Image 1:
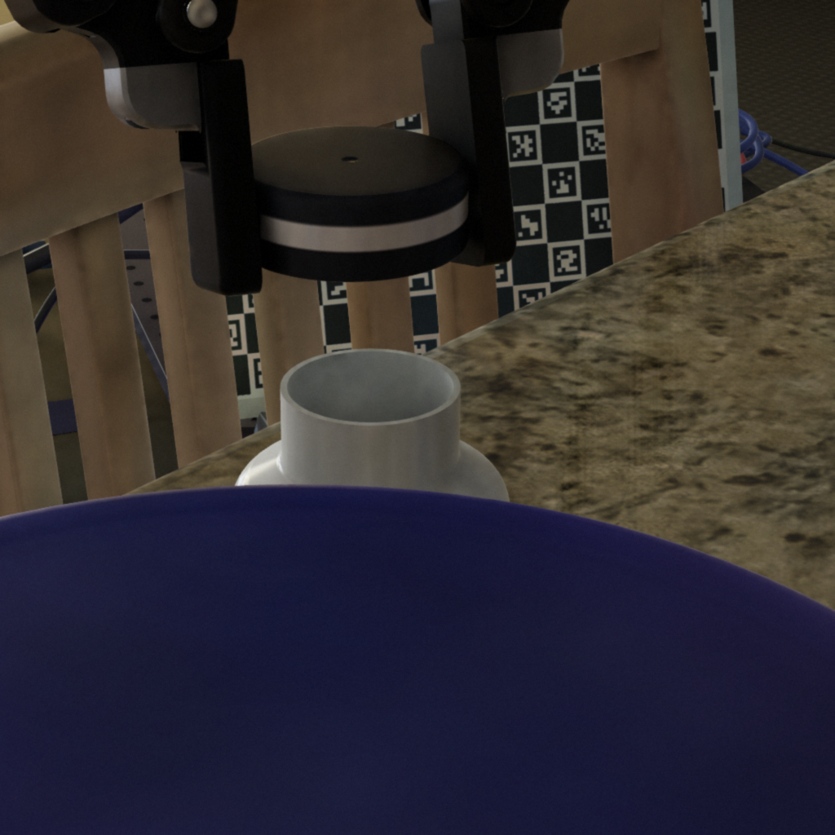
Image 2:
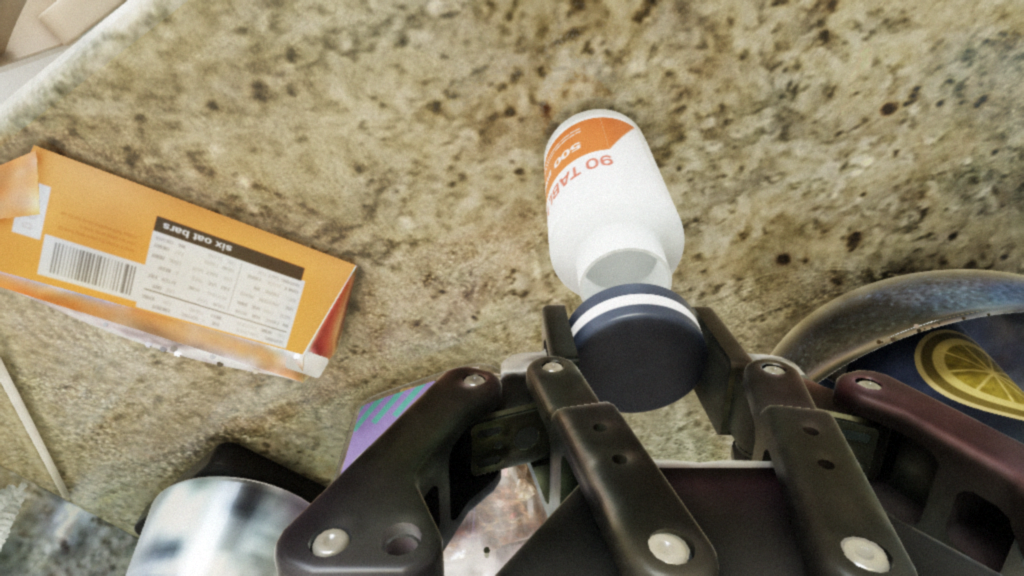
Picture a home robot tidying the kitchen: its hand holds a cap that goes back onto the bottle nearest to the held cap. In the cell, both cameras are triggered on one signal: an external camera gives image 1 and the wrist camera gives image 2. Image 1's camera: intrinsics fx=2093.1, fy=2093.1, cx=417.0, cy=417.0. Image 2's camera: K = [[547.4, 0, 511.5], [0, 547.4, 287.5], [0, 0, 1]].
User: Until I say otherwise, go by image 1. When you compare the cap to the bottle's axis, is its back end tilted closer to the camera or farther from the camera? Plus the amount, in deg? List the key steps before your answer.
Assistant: If it were straight, the cap would be seen about 69° from end-on
It's seen about 70° from end-on
Its back end leans 70 - 69 = 1° farther from the camera, so its leading end points closer to the camera
=> 1° farther
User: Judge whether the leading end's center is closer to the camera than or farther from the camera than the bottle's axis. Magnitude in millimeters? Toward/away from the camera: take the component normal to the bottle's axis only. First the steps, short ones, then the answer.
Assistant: Image 1: leading end at [350, 240], bottle at [370, 385]
Image 2: leading end at [629, 334], bottle at [625, 286]
Let g be the gap along the axis, d the offset away from image 1's camera, and s the offset to the right in image 1
s ≈ -3.3 mm
In image 1 it looks 24.7 mm out along the axis: 0.9 g + 0.43 d = 24.7
In image 2 it looks 14.7 mm out along the axis: 0.63 g - 0.63 d + 0.46 s = 14.7
Solving: g = 26.9 mm, d = 1.2 mm
=> 1.2 mm farther
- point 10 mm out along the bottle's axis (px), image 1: [370, 333]
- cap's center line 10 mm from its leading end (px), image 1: [350, 184]
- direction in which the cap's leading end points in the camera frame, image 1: [-0.01, 0.90, 0.43]
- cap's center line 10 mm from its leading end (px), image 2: [635, 358]
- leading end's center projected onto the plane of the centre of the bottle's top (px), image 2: [617, 281]
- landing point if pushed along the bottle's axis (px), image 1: [351, 383]
